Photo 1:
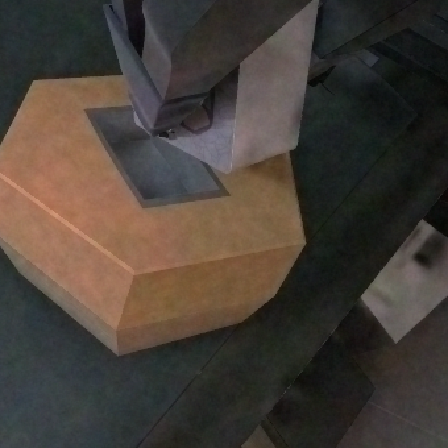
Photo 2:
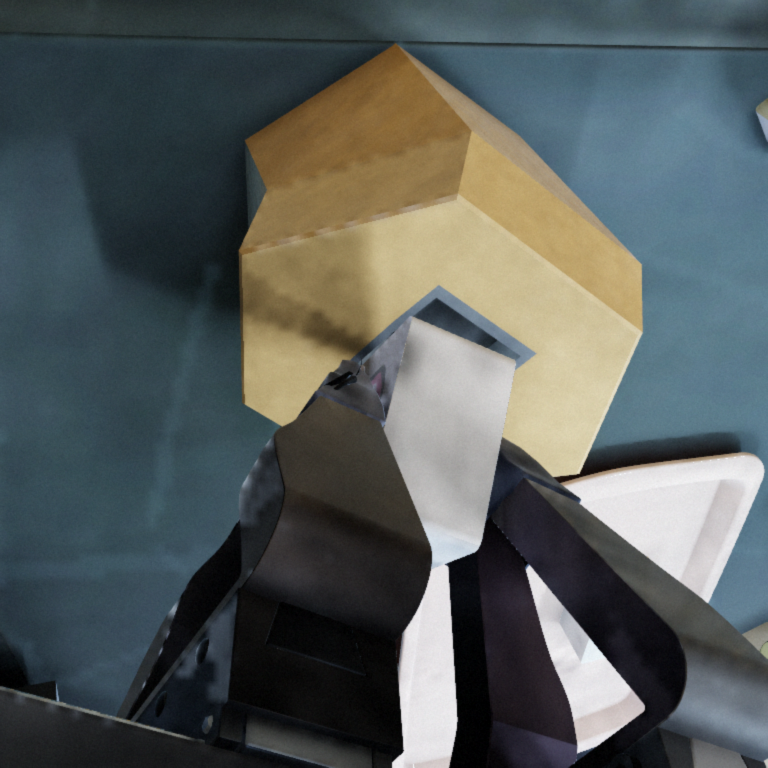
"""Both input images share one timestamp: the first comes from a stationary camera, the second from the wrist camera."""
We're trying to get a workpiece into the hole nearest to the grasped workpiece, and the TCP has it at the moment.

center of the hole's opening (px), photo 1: (151, 149)
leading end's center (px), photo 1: (209, 136)
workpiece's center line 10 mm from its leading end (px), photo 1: (211, 100)
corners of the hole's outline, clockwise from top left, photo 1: (90, 114), (159, 108), (221, 189), (142, 200)
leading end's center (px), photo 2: (424, 371)
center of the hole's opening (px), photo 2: (422, 373)
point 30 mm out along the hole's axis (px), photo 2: (398, 482)
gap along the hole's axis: 13.4 mm
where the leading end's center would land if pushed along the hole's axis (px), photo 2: (433, 325)
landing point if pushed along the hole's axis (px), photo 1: (195, 176)
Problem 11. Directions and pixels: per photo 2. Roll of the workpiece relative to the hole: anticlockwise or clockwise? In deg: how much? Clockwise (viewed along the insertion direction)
10 degrees anticlockwise
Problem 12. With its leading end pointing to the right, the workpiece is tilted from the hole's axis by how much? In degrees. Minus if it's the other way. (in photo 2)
+1
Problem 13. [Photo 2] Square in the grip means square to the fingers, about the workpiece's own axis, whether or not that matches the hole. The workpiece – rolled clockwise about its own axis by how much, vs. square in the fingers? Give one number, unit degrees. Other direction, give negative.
-7
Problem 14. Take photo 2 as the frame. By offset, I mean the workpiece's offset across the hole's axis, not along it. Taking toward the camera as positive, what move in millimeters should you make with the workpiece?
-14.8 mm
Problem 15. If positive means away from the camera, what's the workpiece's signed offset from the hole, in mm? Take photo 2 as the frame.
-14.8 mm
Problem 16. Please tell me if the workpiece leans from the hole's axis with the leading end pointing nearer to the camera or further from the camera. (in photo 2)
nearer
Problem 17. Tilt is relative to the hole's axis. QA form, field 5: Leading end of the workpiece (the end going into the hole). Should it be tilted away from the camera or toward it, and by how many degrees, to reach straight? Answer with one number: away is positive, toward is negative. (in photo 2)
16°
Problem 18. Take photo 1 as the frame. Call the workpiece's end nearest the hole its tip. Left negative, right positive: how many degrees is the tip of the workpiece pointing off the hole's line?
14°
